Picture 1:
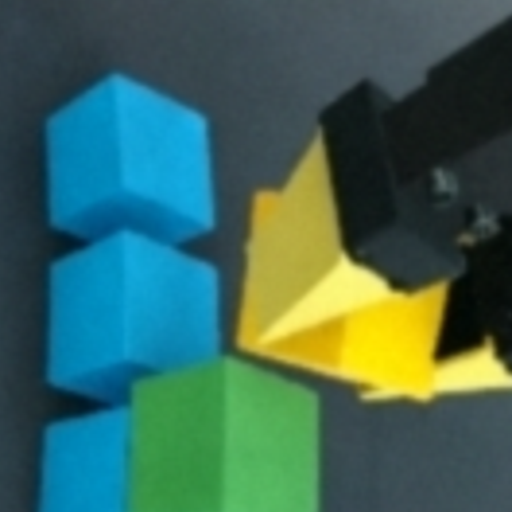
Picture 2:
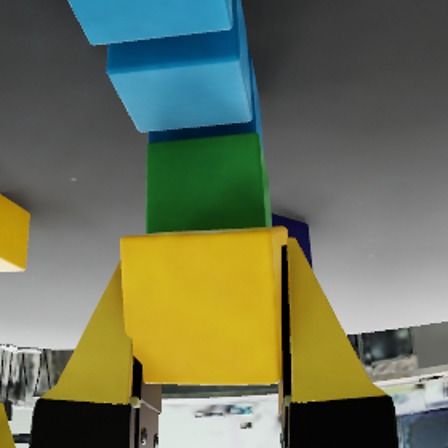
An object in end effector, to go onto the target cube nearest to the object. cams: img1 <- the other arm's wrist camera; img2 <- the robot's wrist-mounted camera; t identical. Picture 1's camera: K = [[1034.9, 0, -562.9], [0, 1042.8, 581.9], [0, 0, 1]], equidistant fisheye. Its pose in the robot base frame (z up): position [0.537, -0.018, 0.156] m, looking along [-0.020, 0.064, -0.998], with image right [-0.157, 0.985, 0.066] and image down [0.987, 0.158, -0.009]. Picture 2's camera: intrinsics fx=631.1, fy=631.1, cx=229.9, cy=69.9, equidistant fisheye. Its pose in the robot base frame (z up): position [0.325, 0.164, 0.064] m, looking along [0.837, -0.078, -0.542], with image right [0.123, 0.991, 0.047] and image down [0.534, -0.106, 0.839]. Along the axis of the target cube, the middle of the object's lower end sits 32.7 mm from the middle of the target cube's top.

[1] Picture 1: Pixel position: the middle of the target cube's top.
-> [175, 311]
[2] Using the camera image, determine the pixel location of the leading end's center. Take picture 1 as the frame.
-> [295, 285]
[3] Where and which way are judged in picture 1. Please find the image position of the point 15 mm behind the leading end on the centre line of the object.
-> [346, 293]
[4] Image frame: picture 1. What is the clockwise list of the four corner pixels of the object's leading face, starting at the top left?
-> [253, 191], [348, 230], [329, 374], [234, 346]
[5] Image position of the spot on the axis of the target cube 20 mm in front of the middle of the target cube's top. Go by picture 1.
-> [236, 290]
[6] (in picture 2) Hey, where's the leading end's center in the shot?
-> [209, 231]
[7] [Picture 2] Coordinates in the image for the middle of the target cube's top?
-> [184, 99]
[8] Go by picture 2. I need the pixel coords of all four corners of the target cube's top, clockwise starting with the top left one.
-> [104, 72], [240, 57], [253, 123], [137, 134]
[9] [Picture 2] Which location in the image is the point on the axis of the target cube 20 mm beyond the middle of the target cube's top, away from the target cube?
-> [185, 178]
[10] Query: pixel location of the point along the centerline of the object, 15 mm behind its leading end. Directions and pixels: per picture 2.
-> [213, 301]
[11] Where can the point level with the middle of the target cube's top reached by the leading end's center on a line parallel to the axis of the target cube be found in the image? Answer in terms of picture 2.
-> [205, 98]
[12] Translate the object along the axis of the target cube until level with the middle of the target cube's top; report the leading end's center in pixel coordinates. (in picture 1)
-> [190, 319]
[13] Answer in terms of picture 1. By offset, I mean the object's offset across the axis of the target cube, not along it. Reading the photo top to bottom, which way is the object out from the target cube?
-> Toward the bottom
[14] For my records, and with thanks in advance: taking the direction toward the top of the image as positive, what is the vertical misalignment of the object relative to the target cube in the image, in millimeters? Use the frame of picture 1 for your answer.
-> -3 mm
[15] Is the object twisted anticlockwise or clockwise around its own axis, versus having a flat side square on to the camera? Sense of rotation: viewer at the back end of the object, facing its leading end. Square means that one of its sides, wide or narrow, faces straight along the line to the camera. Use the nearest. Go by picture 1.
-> Clockwise
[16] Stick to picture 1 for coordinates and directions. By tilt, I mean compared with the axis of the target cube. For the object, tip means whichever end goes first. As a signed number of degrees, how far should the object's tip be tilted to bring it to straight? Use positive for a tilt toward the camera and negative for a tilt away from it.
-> +11°
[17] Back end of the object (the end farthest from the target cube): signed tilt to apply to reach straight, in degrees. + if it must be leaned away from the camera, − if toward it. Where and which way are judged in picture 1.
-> 11°
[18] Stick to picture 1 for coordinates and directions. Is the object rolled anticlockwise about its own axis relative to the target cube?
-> Yes
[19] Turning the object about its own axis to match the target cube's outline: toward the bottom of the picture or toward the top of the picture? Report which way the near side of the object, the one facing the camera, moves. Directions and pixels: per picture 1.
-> Up
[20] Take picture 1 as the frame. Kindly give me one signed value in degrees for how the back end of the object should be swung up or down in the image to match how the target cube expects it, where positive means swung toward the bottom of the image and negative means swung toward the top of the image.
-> -16°
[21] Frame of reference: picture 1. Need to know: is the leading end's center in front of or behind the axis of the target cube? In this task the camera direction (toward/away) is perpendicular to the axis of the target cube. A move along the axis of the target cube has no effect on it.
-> Behind
